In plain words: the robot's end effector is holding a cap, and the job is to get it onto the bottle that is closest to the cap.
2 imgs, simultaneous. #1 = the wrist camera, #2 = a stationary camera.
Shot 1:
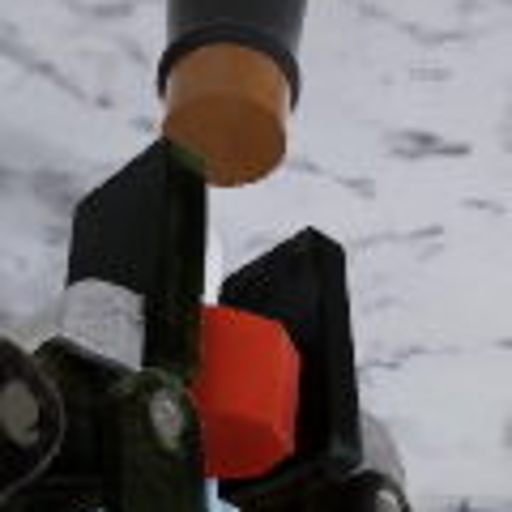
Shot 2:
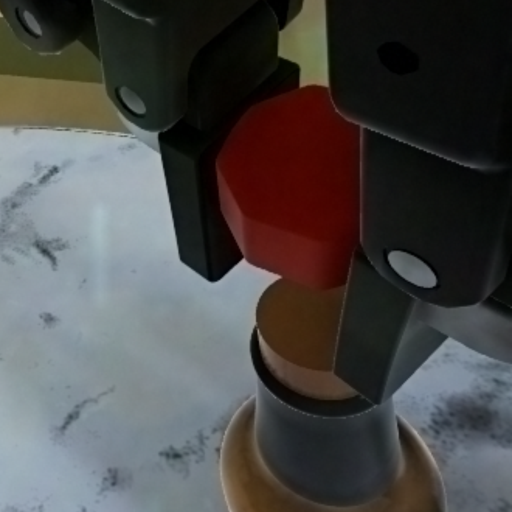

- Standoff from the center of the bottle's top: 36.7 mm
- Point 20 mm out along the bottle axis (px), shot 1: (215, 237)

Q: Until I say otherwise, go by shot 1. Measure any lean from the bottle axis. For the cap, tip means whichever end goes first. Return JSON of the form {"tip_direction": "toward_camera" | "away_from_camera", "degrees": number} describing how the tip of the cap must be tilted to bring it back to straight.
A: {"tip_direction": "away_from_camera", "degrees": 8}

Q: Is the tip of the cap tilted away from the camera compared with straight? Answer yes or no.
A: no
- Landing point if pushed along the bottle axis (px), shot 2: (322, 340)
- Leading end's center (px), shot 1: (209, 349)
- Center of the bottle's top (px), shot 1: (223, 142)

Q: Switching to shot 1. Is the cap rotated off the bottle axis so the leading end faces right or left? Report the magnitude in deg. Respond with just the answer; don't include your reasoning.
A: Left, 1°
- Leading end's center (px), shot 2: (316, 209)

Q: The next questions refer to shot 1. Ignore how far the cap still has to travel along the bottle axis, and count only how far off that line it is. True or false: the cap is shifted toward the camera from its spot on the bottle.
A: False

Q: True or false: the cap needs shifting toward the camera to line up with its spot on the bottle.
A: True
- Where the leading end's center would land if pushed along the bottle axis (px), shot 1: (224, 162)
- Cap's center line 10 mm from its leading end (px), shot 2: (316, 170)
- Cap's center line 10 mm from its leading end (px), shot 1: (204, 417)
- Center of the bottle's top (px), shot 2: (317, 318)

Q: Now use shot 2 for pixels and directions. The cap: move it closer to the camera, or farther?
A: Farther

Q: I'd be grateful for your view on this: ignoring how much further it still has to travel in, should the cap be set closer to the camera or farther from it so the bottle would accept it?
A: farther
